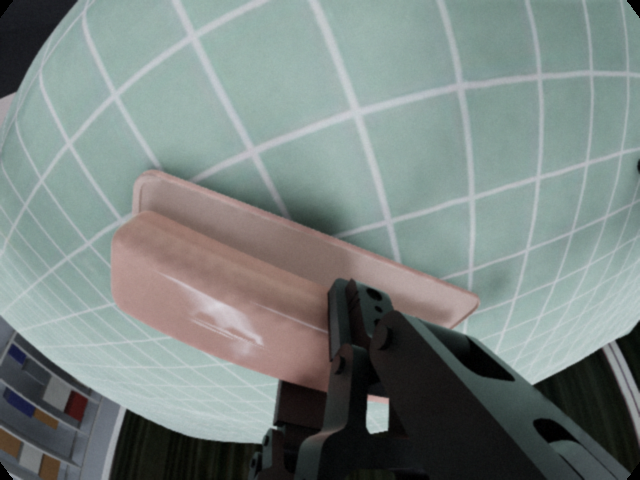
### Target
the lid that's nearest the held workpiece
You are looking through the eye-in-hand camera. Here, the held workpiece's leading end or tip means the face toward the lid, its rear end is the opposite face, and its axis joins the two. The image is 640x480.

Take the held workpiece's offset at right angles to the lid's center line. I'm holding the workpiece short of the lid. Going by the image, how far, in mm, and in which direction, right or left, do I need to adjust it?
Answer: 0.8 mm, right

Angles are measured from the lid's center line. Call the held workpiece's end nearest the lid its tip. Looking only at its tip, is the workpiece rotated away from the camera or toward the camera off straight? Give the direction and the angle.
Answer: Away from the camera, 13°

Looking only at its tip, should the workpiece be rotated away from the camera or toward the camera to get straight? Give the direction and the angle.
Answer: Toward the camera, 13°

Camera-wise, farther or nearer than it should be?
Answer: Farther
